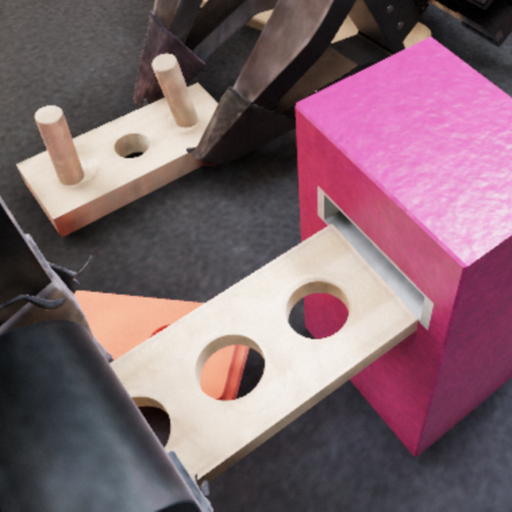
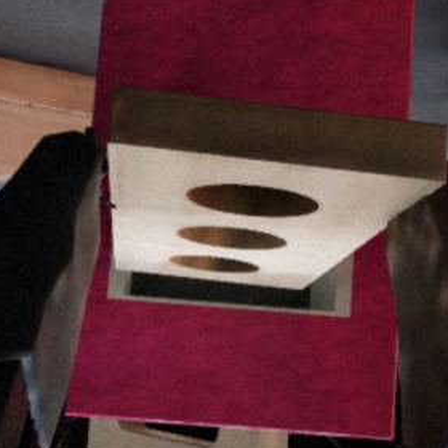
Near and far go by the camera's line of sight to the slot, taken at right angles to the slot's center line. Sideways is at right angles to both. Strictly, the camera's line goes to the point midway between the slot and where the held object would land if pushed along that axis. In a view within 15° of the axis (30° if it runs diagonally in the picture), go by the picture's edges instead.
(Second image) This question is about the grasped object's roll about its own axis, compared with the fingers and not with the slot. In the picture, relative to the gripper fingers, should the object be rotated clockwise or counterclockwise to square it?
It should be rotated counterclockwise.

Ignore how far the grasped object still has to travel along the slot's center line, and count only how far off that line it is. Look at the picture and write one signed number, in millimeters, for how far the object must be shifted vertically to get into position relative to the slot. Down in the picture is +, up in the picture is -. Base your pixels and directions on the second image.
+1.5 mm

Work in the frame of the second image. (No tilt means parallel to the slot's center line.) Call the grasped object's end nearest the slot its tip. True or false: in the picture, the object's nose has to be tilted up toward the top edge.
True

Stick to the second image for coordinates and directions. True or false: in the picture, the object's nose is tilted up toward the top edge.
False

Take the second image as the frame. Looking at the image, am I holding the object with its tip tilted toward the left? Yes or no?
Yes

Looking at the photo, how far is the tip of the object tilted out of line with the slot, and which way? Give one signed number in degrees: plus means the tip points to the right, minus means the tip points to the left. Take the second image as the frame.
-2°

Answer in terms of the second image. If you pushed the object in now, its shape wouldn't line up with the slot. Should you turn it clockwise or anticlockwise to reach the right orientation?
Turn it anticlockwise.

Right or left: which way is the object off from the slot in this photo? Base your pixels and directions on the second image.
It's off to the left.

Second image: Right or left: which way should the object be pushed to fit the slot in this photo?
It should be pushed to the right.
